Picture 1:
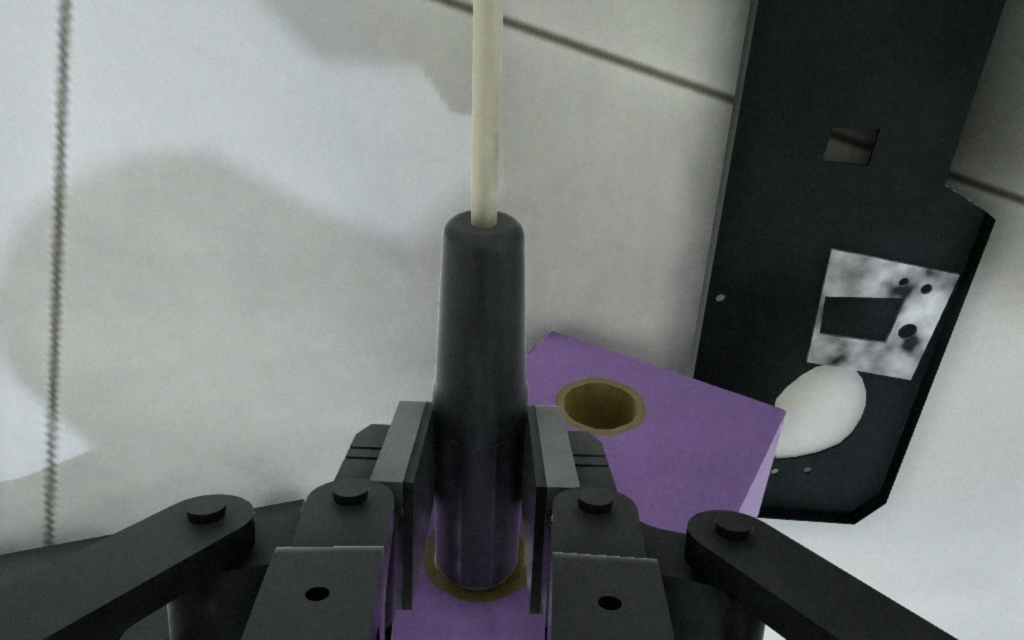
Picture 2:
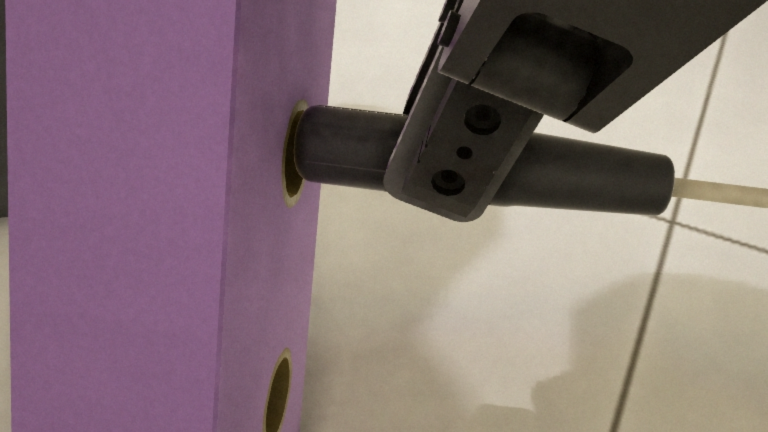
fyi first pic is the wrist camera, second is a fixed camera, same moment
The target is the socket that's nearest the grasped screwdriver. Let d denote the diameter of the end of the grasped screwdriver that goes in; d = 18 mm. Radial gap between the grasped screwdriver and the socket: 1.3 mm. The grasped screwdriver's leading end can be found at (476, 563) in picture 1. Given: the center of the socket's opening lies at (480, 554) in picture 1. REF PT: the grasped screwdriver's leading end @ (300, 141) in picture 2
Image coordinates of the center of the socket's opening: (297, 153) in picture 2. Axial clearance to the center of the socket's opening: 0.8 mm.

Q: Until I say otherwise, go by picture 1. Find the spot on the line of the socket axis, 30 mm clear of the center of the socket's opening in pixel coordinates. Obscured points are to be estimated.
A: (481, 452)
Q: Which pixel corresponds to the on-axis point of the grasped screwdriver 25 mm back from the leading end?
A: (478, 479)
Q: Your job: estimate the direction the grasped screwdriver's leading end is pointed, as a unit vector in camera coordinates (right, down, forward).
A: [-0.04, 0.84, 0.54]
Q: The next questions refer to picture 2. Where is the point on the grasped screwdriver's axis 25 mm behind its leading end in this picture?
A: (407, 154)
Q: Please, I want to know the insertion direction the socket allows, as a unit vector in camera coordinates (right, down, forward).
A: [-0.99, -0.13, 0.11]
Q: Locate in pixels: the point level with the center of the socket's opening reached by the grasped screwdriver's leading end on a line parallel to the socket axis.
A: (297, 141)
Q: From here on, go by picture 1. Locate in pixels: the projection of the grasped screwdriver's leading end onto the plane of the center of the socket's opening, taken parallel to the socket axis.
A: (476, 565)
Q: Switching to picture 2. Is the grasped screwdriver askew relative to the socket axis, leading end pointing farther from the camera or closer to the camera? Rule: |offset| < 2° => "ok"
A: ok
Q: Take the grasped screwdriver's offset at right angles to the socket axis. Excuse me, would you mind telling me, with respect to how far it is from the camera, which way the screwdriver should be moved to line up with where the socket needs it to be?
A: Farther from the camera
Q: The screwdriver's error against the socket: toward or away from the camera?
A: Toward
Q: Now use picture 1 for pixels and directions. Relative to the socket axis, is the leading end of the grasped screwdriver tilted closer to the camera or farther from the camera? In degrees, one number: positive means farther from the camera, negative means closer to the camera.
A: 0.4
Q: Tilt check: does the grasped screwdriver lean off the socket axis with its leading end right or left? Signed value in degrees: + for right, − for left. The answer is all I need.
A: -0.4
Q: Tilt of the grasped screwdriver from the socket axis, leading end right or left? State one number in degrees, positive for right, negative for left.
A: -0.4
